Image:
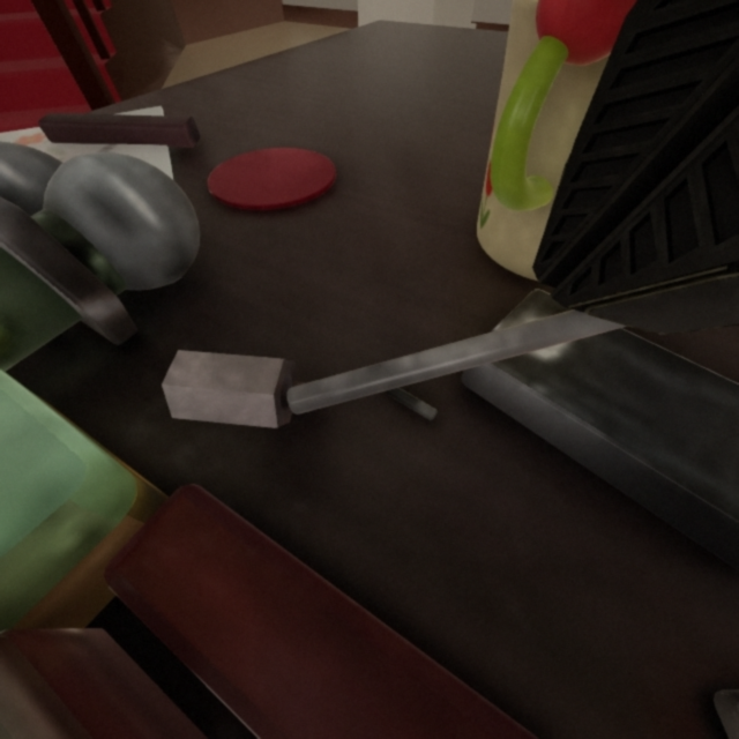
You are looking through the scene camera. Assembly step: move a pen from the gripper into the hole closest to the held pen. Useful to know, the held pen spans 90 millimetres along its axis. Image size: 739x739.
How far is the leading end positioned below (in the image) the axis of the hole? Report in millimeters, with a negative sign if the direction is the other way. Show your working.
Leading end at [291, 401], hole at [287, 392]
Gap along the axis ≈ 1.8 mm
Pushed straight in, it lands at [283, 401]
Its miss has a component of 8.9 px down in the image
Scale that way ≈ 4.23 px/mm
Offset = 8.9 / 4.23 = 2.1 mm
Answer: 2.1
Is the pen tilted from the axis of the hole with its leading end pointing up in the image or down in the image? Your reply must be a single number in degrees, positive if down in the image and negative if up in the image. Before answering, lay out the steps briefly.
Leading end at [291, 401]
50 mm back along its center line: [503, 344]
If it were straight, that would be at [509, 421]
The difference has a component of 75.9 px up in the image
At about 4.49 px/mm, that's 75.9 / 4.49 = 16.9 mm
Its back end leans asin(16.9 / 50) = 20° that way, so its leading end points down in the image
Answer: 20
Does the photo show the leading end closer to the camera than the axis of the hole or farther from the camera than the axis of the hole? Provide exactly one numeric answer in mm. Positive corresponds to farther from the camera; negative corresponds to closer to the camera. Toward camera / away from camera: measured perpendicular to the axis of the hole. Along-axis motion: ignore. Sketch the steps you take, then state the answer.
Leading end at [291, 401], hole at [287, 392]
Gap along the axis ≈ 1.8 mm
Pushed straight in, it lands at [283, 401]
Its miss has a component of 2.0 px closer to the camera
Scale that way ≈ 1.33 px/mm
Offset = 2.0 / 1.33 = 1.5 mm
Answer: -1.5
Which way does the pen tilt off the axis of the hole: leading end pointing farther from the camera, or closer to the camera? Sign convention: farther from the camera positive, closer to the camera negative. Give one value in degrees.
3
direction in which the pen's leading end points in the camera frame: [-0.96, 0.26, 0.09]
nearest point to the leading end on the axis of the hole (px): [294, 393]
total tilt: 20°
